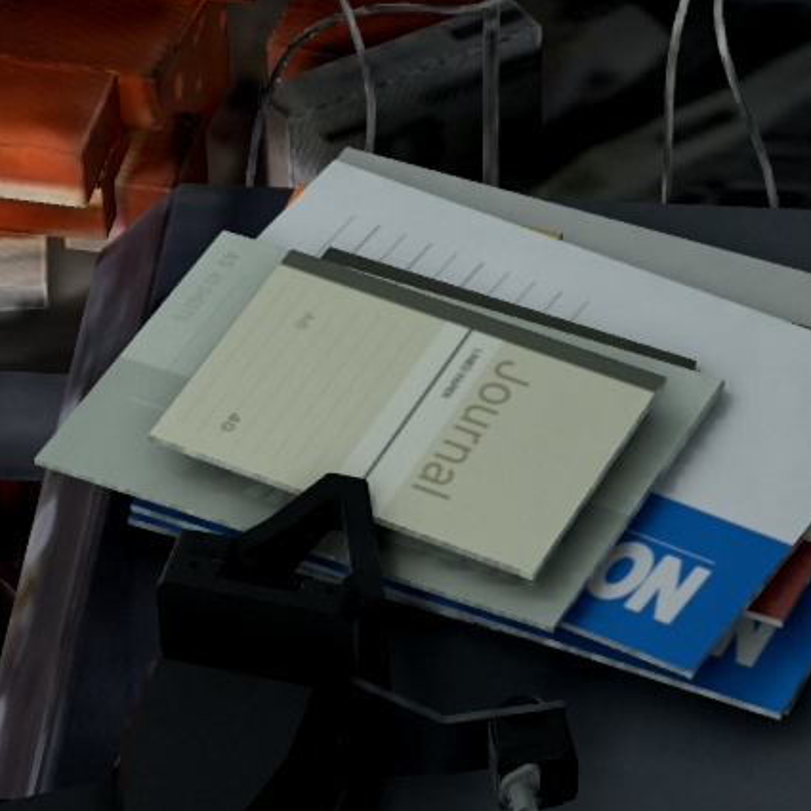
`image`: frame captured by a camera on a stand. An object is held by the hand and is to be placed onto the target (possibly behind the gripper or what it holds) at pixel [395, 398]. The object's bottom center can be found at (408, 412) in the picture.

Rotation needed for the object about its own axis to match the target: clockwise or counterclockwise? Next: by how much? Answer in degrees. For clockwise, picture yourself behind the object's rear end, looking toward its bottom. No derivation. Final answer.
counterclockwise, 0.8 degrees

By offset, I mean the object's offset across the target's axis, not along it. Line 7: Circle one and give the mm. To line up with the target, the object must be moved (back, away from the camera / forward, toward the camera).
Back, away from the camera, 23.7 mm

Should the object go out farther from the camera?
Yes

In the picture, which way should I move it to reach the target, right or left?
left

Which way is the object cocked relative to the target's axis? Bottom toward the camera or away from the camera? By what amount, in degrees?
away, 4.3 degrees

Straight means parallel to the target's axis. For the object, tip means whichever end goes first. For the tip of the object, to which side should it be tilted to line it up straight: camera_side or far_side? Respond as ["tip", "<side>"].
["tip", "camera_side"]

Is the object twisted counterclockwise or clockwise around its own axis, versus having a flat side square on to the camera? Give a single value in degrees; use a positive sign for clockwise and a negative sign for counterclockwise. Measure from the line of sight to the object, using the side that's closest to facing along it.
28.9

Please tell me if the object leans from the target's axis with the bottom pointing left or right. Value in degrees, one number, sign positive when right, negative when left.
-0.1
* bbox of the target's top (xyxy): [102, 237, 721, 572]
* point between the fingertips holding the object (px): (348, 484)
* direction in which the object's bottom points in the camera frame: [0.04, 0.69, 0.72]
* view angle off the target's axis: 49.3 degrees
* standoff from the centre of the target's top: 13.7 mm
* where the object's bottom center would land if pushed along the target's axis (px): (409, 442)
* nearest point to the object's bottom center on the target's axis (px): (393, 368)
